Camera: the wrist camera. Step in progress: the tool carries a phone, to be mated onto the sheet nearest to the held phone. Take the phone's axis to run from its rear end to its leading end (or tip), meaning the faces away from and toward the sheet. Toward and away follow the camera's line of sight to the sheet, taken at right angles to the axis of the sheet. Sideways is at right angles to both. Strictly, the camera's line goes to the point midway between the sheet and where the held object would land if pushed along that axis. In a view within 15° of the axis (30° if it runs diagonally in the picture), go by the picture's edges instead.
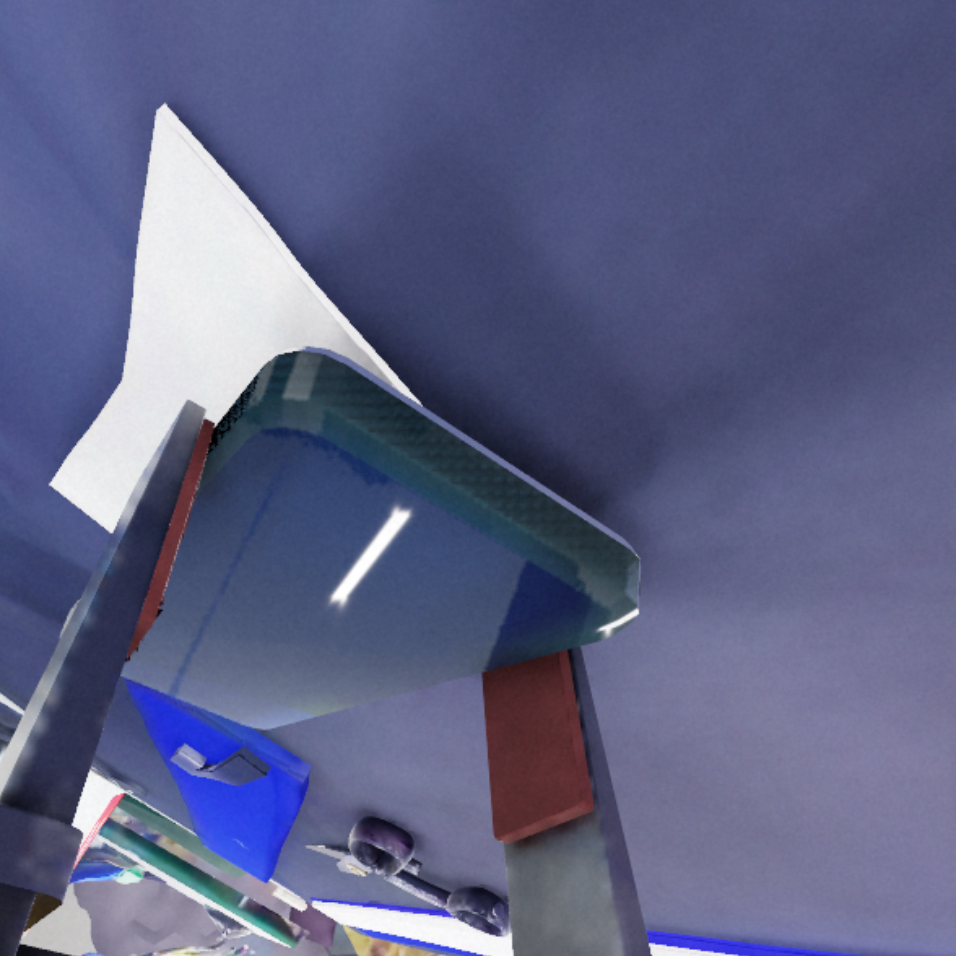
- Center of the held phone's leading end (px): (279, 592)
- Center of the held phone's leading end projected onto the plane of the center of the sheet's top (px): (320, 529)
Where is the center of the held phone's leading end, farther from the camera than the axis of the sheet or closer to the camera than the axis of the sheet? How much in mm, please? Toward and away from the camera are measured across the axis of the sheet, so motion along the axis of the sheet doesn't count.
Closer, 14.6 mm
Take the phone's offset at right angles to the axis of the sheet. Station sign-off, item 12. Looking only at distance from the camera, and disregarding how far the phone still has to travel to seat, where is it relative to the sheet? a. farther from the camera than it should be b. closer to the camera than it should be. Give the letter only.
b
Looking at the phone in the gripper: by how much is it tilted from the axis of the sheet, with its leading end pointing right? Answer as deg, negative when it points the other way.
-13
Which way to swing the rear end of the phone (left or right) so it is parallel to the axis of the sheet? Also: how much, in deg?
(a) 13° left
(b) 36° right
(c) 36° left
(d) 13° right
a
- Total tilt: 14°
